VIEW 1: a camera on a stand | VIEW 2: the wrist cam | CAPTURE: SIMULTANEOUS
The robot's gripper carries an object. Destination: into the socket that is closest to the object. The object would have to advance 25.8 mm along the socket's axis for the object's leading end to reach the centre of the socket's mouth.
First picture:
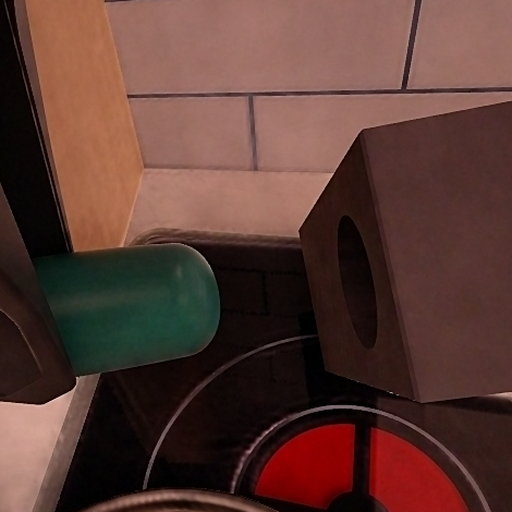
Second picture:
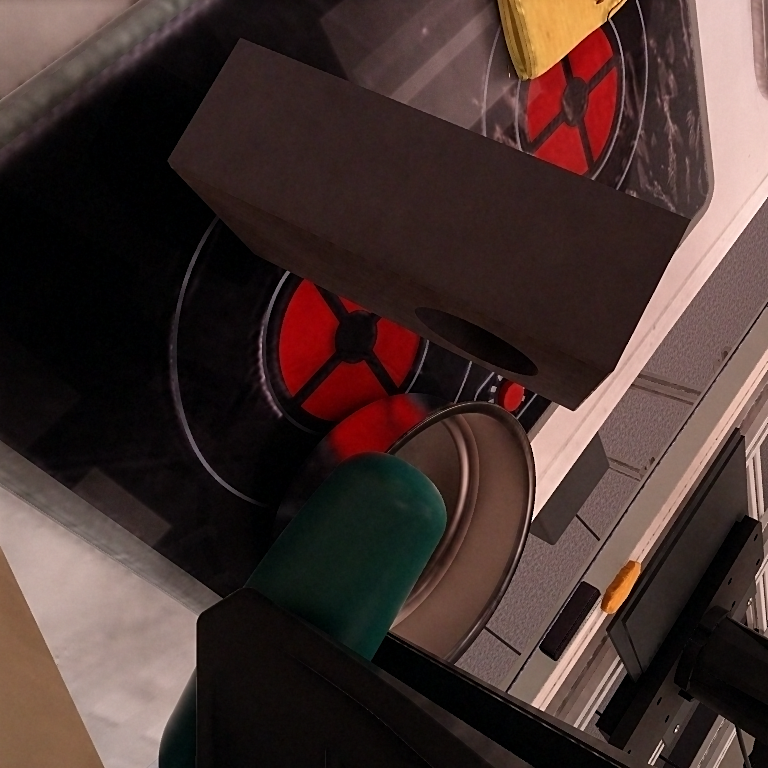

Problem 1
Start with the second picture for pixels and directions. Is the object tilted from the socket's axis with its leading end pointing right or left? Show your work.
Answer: Leading end at x=410, y=464
30 mm back along its center line: x=322, y=608
If it were straight, that would be at x=330, y=613
The difference has a component of 9.1 px left
At about 5.65 px/mm, that's 9.1 / 5.65 = 1.6 mm
Its back end leans asin(1.6 / 30) = 3° that way, so its leading end points right
Final answer: Right
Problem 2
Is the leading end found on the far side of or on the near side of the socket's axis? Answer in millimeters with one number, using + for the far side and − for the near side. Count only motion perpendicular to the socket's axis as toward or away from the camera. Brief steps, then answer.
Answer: The second picture: leading end at x=410, y=464, socket at x=475, y=342
The first picture: leading end at x=218, y=293, socket at x=355, y=281
Let g be the gap along the axis, d the offset away from the second picture's camera, and s the offset to the right in the second picture
s ≈ 0.0 mm
In the second picture it looks 24.9 mm out along the axis: 0.98 g + 0.2 d = 24.9
In the first picture it looks -1.9 mm across the axis (down is positive): 1.0 d + 0.07 s = -1.9
Solving: g = 25.8 mm, d = -1.9 mm
Final answer: -1.9
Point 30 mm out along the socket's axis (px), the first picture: x=199, y=306
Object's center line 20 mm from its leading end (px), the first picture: x=120, y=308
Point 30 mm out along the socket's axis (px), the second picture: x=399, y=484
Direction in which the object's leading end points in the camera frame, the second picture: [0.52, -0.85, 0.08]
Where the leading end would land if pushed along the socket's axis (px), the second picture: x=476, y=340
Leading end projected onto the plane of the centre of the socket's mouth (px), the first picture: x=353, y=272
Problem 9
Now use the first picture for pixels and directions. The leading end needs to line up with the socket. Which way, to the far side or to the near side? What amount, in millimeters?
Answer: Far side, 0.1 mm
